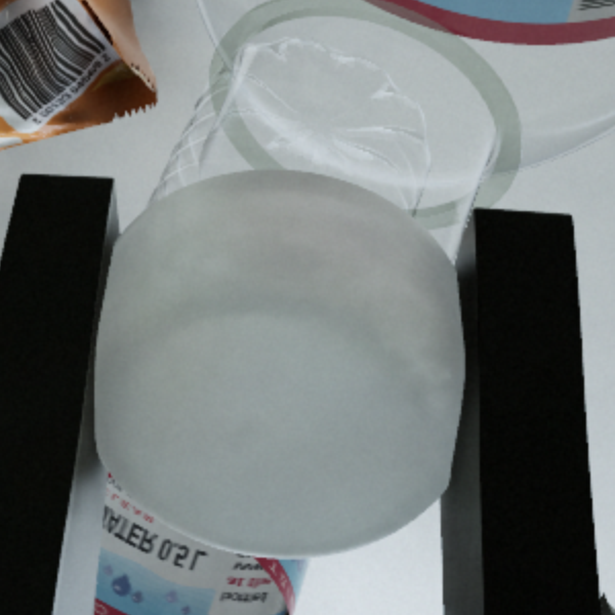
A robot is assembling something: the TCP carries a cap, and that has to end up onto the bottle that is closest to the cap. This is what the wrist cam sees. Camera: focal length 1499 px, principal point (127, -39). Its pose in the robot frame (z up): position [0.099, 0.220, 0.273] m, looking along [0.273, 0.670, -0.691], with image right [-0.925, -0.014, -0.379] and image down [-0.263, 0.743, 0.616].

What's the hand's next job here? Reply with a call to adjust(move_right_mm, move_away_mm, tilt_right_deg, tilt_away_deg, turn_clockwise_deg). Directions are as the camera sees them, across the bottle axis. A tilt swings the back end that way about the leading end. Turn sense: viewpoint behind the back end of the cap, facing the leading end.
adjust(0.2, 0.0, -12, 18, 0)
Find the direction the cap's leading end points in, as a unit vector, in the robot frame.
[0.25, 0.26, -0.93]
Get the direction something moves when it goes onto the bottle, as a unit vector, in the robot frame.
[0.00, 0.00, -1.00]
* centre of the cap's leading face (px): (278, 319)
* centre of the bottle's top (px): (325, 205)
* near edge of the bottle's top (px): (359, 119)
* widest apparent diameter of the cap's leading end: 372 px
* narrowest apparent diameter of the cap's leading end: 291 px
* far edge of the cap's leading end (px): (238, 452)
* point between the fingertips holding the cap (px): (282, 249)
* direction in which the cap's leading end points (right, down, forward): [0.11, -0.45, 0.89]
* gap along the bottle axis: 12.1 mm
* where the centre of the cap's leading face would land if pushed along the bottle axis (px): (323, 204)
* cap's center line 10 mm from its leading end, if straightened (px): (235, 427)
